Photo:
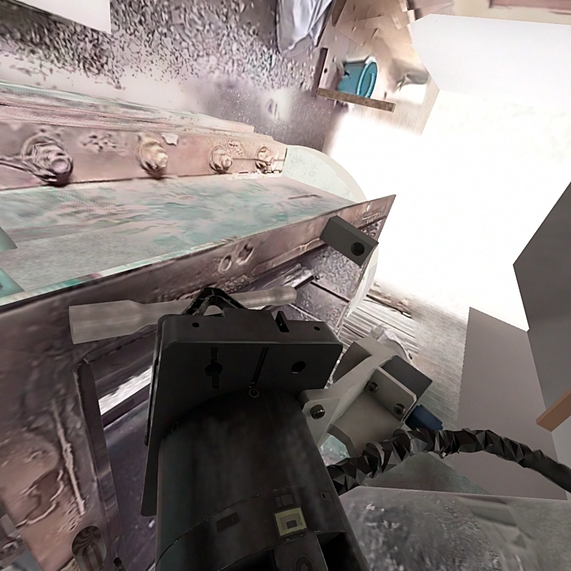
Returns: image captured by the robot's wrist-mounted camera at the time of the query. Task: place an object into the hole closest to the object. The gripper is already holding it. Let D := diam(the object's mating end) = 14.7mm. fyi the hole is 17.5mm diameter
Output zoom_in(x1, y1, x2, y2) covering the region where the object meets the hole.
zoom_in(220, 180, 400, 360)
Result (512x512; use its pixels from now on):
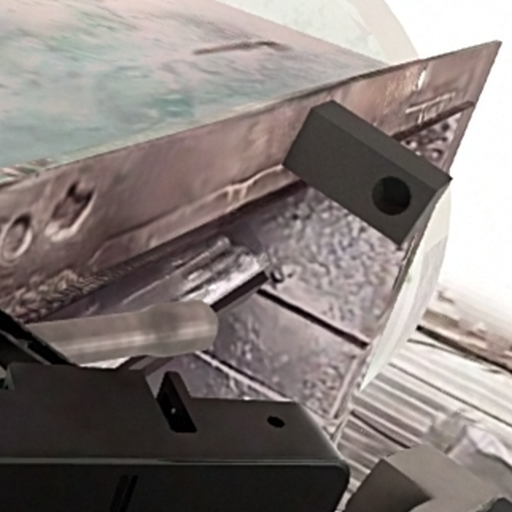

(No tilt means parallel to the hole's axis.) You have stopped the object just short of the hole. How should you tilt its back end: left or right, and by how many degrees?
Right, 18°

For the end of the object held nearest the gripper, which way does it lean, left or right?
left

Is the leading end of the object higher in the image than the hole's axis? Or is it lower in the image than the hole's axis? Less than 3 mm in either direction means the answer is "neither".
neither

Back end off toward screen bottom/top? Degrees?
Toward screen top, 10°

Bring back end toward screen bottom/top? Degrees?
Toward screen bottom, 10°

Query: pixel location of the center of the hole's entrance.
[391, 196]

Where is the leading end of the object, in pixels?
[206, 323]

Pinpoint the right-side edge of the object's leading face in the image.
[221, 329]

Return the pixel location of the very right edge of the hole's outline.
[411, 199]

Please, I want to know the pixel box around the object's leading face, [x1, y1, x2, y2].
[192, 302, 221, 344]

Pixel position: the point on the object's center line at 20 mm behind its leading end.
[152, 331]

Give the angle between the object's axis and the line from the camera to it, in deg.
48

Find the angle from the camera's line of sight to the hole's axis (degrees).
24

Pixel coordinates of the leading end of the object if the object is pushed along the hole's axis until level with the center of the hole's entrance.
[391, 195]
